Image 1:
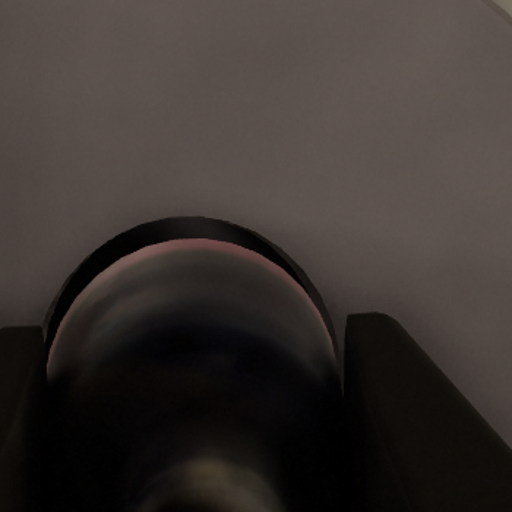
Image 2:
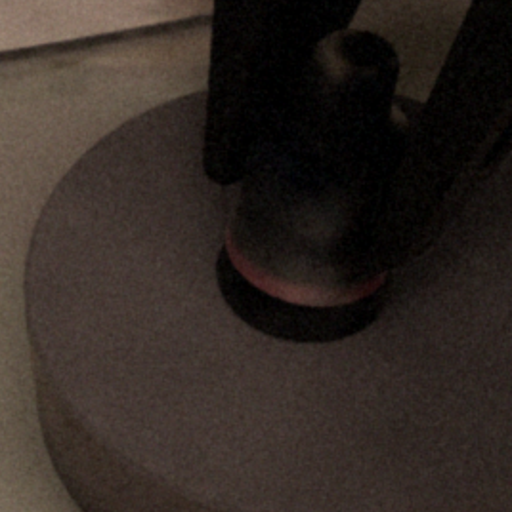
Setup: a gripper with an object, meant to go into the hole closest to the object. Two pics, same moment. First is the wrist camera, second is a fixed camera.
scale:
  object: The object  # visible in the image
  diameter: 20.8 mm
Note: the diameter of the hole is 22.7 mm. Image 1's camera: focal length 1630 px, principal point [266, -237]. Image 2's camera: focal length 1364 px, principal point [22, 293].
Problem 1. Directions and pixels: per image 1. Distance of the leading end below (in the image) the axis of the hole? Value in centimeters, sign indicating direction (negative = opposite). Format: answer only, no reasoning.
0.03
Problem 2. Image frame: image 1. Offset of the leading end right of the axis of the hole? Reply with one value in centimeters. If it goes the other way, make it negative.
0.03
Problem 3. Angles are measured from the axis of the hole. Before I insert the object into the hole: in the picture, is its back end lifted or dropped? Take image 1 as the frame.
Dropped
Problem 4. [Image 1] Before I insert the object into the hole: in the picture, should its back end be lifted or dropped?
Lifted
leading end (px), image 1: [191, 385]
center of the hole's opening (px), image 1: [187, 376]
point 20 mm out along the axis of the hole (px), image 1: [193, 407]
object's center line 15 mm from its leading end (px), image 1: [197, 458]
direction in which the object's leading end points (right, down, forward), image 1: [-0.07, 0.08, 0.99]
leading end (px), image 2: [305, 252]
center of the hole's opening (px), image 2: [303, 272]
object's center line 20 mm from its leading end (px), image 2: [338, 128]
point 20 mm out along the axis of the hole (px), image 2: [319, 168]
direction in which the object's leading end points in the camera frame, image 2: [-0.05, 0.72, 0.69]
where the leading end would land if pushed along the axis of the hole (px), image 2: [303, 270]
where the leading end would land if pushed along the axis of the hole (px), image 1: [190, 380]
